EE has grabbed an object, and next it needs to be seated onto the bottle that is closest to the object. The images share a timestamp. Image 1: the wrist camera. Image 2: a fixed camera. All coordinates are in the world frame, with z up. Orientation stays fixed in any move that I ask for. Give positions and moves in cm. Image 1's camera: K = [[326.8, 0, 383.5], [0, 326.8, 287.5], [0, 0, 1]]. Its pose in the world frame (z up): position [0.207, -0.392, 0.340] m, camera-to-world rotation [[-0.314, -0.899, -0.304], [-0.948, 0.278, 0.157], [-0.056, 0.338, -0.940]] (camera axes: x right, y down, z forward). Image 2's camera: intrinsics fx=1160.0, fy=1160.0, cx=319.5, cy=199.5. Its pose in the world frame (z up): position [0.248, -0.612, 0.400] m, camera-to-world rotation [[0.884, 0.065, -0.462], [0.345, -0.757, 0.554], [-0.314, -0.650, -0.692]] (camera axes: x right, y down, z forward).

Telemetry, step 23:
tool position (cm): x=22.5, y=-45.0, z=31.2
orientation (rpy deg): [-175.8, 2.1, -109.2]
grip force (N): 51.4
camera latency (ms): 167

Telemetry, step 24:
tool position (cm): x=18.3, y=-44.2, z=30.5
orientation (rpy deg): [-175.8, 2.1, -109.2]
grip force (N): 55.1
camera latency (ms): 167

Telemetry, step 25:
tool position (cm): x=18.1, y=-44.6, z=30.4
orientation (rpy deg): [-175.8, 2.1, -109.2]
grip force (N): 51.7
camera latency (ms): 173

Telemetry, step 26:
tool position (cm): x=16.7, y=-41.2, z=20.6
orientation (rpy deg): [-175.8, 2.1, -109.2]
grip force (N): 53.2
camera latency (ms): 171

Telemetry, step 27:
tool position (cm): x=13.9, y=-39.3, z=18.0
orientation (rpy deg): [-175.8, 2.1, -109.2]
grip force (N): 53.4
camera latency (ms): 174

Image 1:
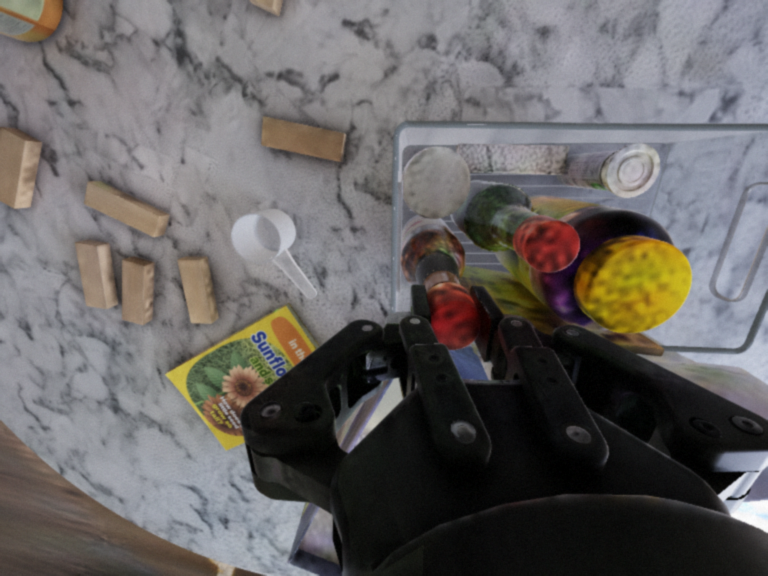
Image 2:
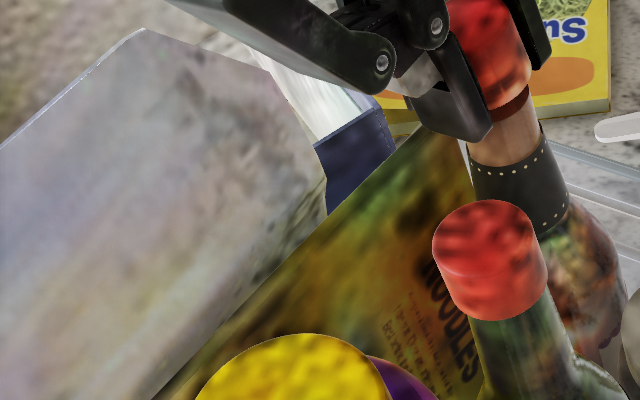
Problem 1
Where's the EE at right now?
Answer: x=13.9, y=-39.3, z=18.0

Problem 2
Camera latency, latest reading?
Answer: 174 ms

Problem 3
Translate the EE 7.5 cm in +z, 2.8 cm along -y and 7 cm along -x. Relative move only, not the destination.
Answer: x=-7.0, y=-2.8, z=7.5
